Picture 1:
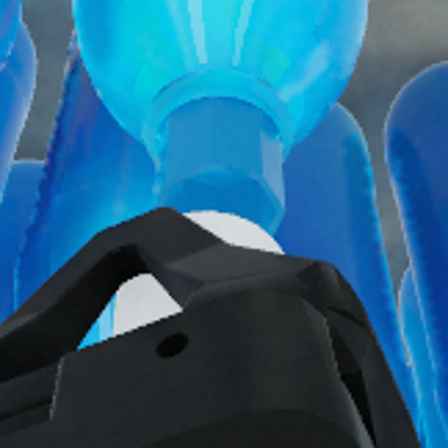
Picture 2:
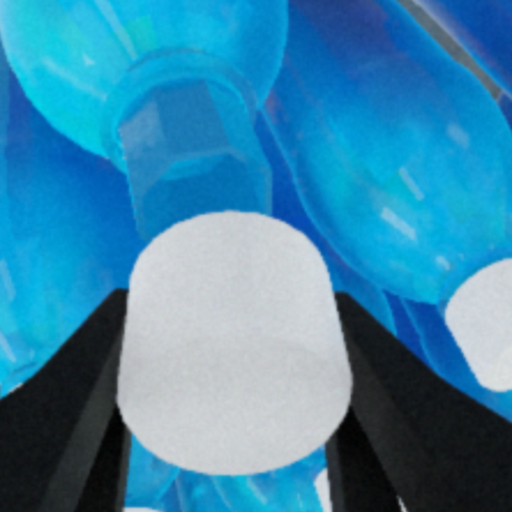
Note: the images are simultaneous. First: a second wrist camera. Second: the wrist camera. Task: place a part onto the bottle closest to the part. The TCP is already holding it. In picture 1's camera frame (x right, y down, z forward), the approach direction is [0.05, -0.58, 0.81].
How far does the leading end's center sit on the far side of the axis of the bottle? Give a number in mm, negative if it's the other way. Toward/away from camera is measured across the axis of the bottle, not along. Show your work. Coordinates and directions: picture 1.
Picture 1: leading end at (204, 289), bottle at (217, 214)
Picture 2: leading end at (229, 294), bottle at (205, 205)
Let g be the gap along the axis, d the offset away from picture 1's camera, and s the offset to the right in picture 1
s ≈ -2.2 mm
In picture 1 it looks 13.1 mm out along the axis: 0.67 g + 0.74 d + 0.01 s = 13.1
In picture 2 it looks -0.5 mm across the axis (right is positive): 0.79 d + 0.62 s = -0.5
Solving: g = 18.4 mm, d = 1.1 mm
Final answer: 1.1
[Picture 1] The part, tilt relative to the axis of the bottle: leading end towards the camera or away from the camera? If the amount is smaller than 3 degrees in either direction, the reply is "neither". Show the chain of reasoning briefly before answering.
If it were straight, the part would be seen about 46° from end-on
It's seen about 33° from end-on
Its tail end leans 46 - 33 = 13° towards the camera, so its leading end points away from the camera
Final answer: Away
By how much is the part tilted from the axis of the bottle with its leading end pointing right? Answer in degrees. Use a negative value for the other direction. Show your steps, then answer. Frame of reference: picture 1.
Leading end at (204, 289)
10 mm back along its center line: (207, 322)
If it were straight, that would be at (203, 333)
The difference has a component of 3.0 px right
At about 6.02 px/mm, that's 3.0 / 6.02 = 0.5 mm
Its tail end leans asin(0.5 / 10) = 3° that way, so its leading end points left
Final answer: -3
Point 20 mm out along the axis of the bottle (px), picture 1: (217, 292)
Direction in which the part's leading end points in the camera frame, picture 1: [0.00, -0.37, 0.93]
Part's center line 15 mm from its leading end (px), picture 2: (233, 363)
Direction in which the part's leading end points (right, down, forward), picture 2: [0.00, -0.44, 0.90]
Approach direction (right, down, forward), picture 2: [-0.20, -0.56, 0.81]
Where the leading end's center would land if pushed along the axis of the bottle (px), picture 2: (205, 215)
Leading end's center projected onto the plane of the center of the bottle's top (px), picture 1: (206, 218)
